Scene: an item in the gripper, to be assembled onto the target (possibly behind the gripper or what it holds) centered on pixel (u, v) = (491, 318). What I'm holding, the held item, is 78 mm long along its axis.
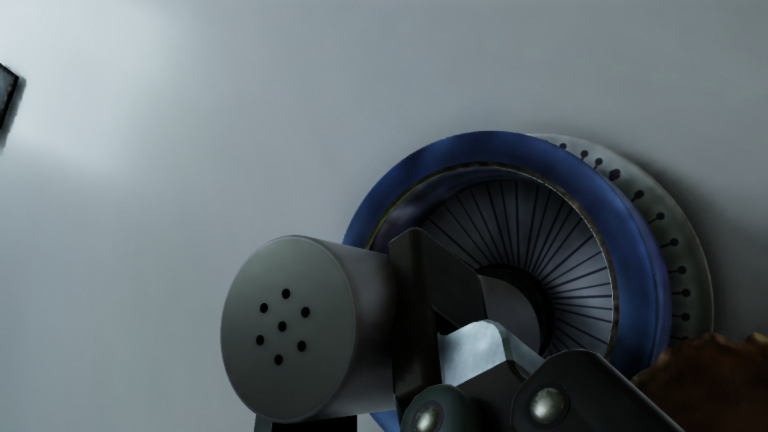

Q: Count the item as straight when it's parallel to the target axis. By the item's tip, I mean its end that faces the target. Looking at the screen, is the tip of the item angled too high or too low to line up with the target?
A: Too low

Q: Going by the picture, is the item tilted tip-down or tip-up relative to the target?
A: tip-down

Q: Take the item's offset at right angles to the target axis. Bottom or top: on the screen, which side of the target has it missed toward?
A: bottom

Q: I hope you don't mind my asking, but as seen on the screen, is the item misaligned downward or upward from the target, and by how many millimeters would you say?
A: Downward, 4.5 mm

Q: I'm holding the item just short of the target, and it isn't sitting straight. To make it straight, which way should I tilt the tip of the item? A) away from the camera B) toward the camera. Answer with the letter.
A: A

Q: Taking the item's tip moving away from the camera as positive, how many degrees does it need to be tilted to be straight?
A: 3°

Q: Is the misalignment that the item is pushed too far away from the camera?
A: No

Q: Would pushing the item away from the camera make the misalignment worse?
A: No

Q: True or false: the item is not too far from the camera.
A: True
